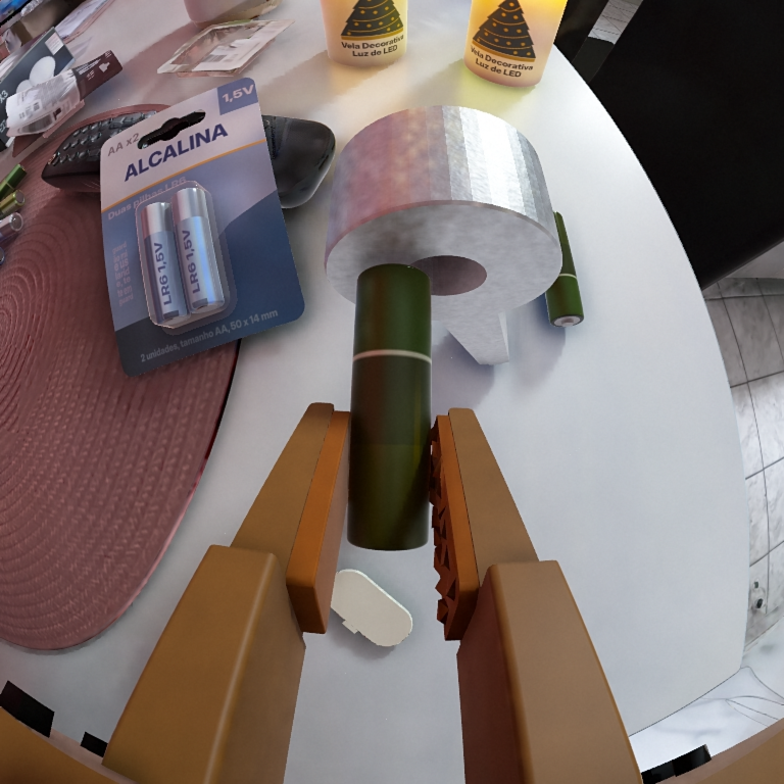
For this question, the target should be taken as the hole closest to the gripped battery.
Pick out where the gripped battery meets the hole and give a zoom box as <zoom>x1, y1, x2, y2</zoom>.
<zoom>110, 130, 550, 570</zoom>
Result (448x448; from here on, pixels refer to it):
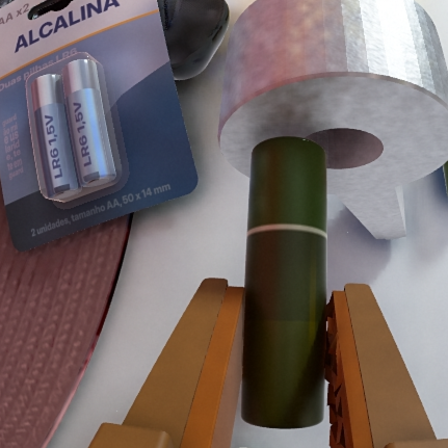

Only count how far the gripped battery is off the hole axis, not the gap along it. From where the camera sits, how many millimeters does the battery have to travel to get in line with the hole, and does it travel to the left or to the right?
9.9 mm, to the right

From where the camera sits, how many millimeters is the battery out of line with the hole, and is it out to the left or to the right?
9.9 mm, to the left

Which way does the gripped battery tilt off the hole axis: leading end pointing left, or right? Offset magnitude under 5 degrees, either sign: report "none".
none

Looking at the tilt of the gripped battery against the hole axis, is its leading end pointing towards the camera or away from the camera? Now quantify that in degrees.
1 degree towards

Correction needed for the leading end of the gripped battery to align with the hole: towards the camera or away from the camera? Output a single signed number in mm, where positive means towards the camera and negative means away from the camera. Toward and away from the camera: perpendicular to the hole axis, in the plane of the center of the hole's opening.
-3.6
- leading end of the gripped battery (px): (289, 146)
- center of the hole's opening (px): (339, 150)
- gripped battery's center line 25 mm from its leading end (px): (285, 276)
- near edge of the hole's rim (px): (342, 128)
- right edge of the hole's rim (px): (383, 151)
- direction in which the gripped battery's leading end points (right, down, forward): [0.02, -0.98, 0.18]
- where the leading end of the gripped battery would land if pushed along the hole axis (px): (289, 142)
